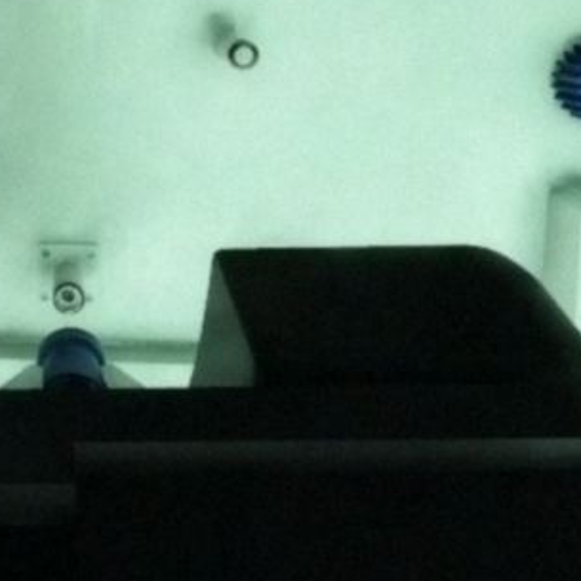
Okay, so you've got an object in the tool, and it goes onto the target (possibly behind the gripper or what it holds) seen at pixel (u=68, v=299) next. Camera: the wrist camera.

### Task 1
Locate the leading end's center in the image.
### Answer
(70, 357)

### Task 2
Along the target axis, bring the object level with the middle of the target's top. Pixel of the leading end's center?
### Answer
(67, 284)

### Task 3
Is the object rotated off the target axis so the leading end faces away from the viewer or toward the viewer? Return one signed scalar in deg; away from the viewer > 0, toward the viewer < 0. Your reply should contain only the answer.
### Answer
-5

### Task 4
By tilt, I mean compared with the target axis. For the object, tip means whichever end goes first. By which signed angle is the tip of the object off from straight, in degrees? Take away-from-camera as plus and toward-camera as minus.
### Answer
-5°

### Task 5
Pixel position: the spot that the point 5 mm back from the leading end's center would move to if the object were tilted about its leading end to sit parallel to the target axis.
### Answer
(71, 370)

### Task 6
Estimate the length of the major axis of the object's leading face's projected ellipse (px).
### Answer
69

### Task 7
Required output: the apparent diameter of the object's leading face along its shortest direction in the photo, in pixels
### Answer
63

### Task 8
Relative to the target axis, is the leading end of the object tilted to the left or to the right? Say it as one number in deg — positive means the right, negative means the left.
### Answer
1

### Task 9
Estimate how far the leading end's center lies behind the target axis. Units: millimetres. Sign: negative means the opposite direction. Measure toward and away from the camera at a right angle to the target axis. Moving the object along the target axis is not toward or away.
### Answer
-4.0

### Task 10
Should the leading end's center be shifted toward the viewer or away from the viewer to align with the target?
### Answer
away

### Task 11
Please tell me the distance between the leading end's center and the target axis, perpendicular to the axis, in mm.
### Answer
4.0
